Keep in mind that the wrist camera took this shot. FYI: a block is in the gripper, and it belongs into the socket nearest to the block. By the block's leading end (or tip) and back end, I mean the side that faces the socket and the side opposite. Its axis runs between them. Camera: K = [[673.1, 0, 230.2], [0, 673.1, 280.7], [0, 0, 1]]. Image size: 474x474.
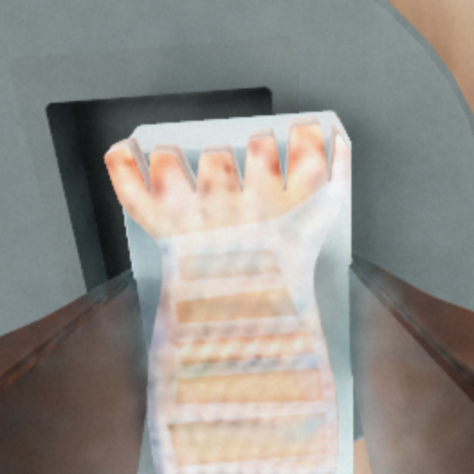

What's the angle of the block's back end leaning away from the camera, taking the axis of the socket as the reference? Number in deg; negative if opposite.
-6
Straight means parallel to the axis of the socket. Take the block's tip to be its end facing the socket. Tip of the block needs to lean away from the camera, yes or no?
No
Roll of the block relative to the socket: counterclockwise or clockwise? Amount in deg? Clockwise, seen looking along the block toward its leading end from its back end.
0 deg
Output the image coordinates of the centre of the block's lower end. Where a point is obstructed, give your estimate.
[248, 283]
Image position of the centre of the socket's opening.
[180, 267]
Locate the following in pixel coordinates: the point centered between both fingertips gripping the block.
[238, 278]
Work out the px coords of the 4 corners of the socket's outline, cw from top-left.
[44, 103], [271, 86], [287, 396], [112, 403]
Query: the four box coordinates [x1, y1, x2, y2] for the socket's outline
[44, 86, 287, 403]
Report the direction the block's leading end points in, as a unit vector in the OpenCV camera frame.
[0.04, -0.42, 0.91]
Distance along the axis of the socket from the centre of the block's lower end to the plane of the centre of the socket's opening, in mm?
5.6 mm
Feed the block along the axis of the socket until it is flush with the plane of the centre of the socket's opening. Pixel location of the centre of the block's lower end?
[248, 269]
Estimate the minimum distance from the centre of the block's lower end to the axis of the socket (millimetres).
14.3 mm
